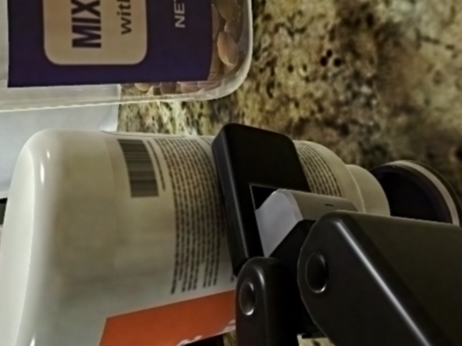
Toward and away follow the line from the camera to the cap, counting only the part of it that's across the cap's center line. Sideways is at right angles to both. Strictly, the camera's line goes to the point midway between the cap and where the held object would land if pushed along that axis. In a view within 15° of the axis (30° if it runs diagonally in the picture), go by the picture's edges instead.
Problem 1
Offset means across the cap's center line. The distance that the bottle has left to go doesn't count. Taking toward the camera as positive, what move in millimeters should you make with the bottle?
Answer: 6 mm
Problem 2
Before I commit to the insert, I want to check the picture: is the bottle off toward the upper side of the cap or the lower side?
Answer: It's off toward the upper side in the picture.
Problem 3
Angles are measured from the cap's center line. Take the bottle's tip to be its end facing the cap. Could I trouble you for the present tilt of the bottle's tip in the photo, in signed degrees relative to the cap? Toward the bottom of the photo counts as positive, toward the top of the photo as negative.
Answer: +9°
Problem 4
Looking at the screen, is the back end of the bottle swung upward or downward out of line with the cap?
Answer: upward
